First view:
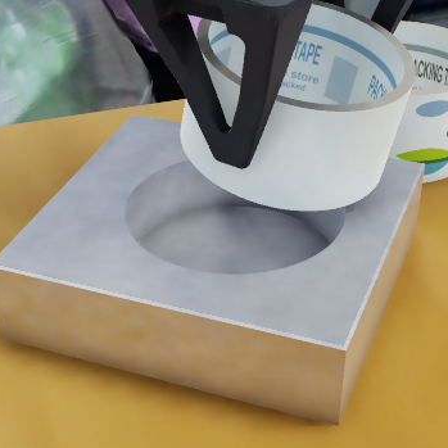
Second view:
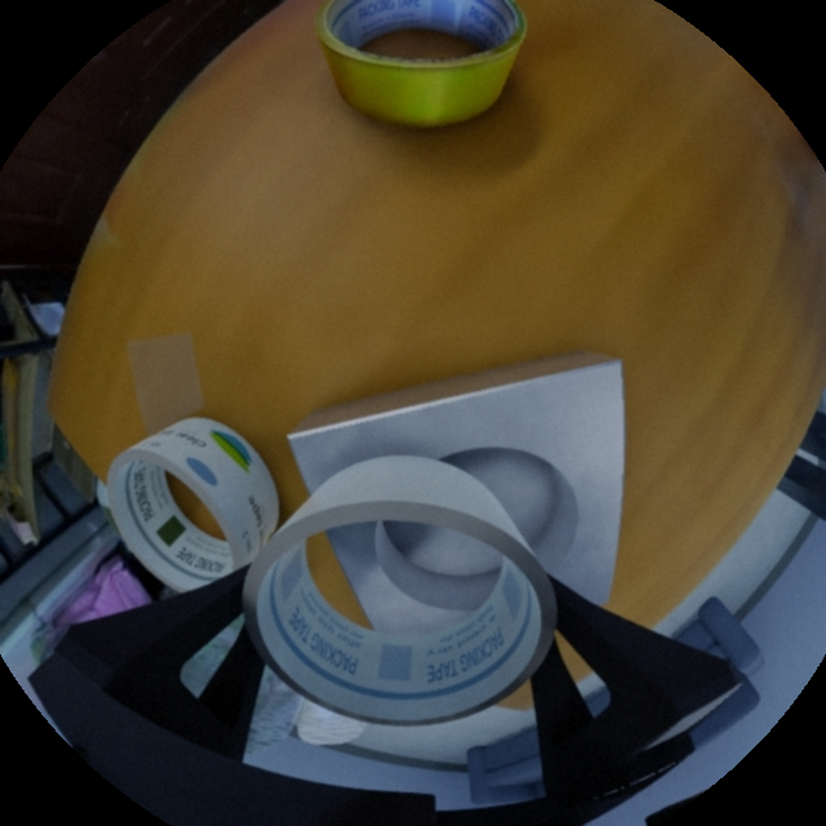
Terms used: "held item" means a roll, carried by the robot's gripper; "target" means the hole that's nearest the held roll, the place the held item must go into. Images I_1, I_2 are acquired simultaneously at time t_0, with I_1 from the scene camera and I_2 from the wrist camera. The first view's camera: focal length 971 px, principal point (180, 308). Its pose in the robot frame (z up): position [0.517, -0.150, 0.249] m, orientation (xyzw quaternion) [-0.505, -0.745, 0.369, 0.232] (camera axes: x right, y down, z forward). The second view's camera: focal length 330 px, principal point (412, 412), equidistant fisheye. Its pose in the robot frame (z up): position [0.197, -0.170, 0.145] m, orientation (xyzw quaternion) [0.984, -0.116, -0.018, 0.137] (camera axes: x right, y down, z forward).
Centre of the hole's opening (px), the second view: (481, 544)
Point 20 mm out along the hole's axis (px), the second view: (490, 576)
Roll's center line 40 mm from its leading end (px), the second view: (397, 635)
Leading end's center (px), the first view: (281, 145)

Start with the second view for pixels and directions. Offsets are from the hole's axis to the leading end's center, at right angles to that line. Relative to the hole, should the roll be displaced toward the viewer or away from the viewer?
Away from the viewer

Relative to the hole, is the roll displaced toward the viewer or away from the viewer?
Toward the viewer
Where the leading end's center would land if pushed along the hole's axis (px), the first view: (280, 176)
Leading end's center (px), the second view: (403, 564)

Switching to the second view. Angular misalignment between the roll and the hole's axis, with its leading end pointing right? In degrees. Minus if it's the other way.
-0.8
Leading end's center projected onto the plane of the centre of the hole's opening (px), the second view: (404, 541)

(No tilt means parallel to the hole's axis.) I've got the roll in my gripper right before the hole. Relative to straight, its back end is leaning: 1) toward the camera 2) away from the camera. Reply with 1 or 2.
1

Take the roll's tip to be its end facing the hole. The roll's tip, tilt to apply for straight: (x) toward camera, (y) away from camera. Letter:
x
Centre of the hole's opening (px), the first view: (234, 208)
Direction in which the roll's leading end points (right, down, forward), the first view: [-0.14, 0.71, 0.69]
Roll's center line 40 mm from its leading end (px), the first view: (303, 60)

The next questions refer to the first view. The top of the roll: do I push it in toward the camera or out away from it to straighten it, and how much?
Out away from the camera, 5.3 degrees

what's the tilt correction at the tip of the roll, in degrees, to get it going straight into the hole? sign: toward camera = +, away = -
+5.3°
